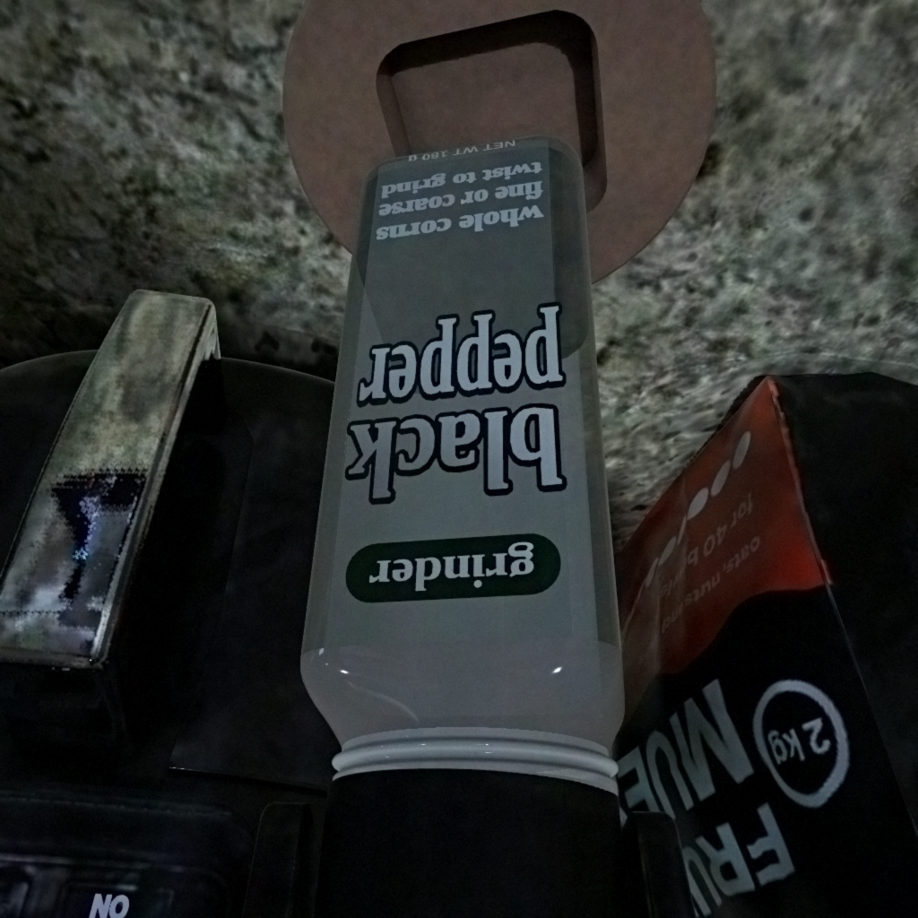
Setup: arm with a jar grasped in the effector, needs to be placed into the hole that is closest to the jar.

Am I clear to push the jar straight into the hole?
Not yet. Swing the jar's tail end 11 degrees nearer to the camera, pivoting on its leading end. Shift the jar 3.9 mm to the right and 13.6 mm nearer to the camera. Then slide it straight in.
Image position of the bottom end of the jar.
(483, 224)
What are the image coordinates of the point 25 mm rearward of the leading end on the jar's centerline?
(482, 298)
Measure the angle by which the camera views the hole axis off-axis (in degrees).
26
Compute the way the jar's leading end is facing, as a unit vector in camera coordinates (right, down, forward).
[0.03, -0.86, 0.51]
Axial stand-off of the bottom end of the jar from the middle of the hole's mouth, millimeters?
17.9 mm
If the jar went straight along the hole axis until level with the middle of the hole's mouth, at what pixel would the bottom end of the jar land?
(483, 187)
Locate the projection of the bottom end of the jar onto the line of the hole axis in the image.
(498, 173)
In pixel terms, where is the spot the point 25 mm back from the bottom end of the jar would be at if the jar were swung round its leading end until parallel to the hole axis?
(483, 282)
